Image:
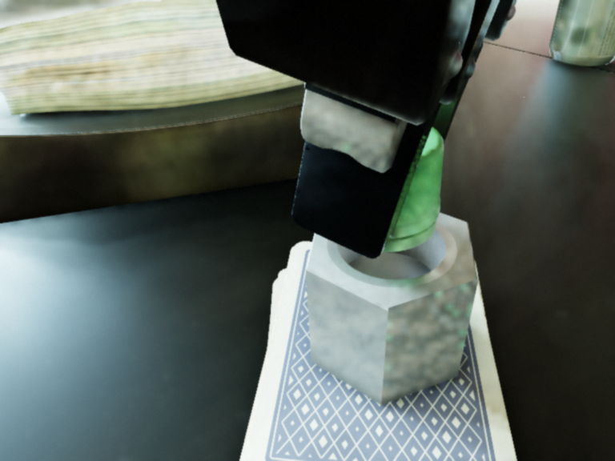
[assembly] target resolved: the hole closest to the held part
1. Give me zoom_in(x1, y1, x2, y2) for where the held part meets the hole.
zoom_in(270, 120, 480, 330)
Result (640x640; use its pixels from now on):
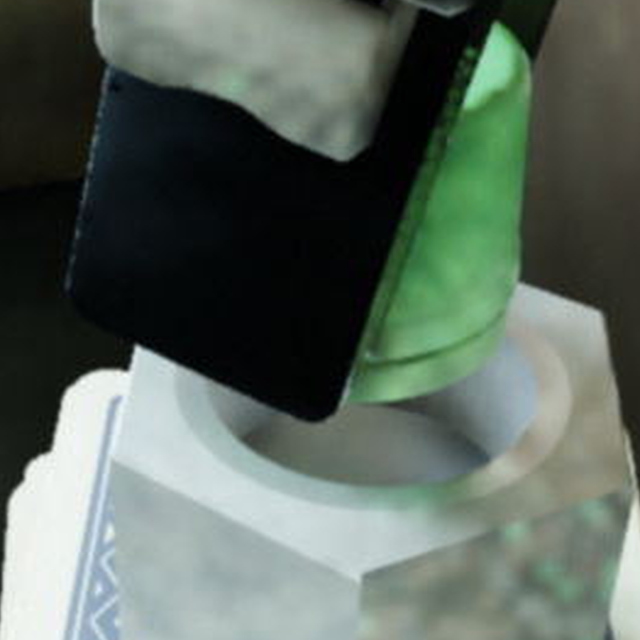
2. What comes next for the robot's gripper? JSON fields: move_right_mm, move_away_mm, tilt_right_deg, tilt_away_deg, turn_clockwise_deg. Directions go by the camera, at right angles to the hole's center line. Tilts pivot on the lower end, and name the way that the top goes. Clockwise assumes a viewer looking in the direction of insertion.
{"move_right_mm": 2.1, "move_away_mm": -1.5, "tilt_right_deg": 2, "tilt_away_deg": -1, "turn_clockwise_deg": 0}
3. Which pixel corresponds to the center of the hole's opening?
[369, 377]
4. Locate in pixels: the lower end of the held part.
[347, 309]
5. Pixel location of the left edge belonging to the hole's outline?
[206, 366]
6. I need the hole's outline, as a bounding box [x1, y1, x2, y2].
[206, 285, 537, 487]
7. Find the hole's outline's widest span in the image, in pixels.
332
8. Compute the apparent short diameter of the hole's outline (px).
201
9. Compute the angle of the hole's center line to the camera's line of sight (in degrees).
52
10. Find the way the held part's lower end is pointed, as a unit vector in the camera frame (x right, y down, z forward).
[0.07, 0.81, 0.58]
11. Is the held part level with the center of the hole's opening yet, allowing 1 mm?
No
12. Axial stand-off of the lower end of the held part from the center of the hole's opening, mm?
5.6 mm
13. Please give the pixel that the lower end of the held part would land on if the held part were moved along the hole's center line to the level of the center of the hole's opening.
[344, 364]
